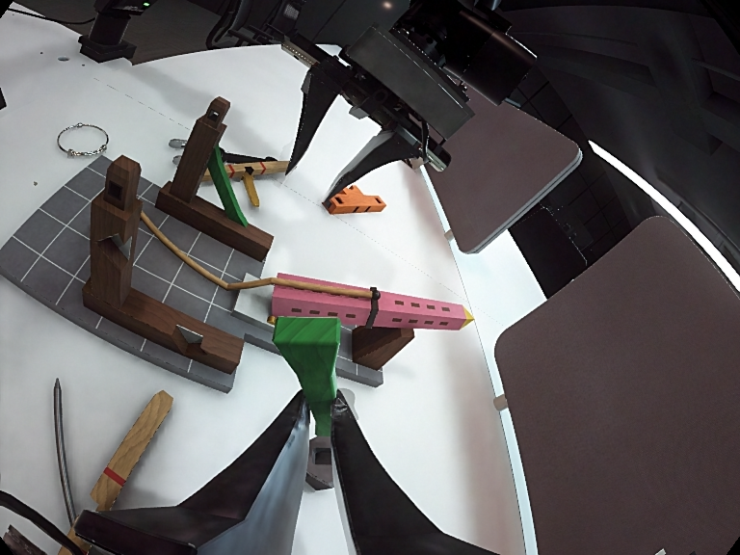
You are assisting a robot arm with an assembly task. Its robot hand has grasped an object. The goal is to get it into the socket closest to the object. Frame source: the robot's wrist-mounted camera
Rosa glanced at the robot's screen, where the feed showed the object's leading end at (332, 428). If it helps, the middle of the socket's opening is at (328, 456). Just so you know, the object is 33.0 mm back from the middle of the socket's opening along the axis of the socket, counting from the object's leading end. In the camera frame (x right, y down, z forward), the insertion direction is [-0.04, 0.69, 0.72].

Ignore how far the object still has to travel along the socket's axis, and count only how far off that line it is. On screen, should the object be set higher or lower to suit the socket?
lower
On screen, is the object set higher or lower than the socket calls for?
higher
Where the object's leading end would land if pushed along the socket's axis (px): (336, 444)
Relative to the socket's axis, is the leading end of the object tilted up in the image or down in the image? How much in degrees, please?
1 degree up
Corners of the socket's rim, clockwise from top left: (312, 447), (344, 448), (344, 465), (311, 464)
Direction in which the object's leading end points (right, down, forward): [-0.03, 0.68, 0.73]
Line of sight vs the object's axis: 16 degrees
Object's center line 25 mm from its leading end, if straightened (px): (327, 412)
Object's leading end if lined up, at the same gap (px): (322, 443)
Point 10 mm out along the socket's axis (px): (326, 452)
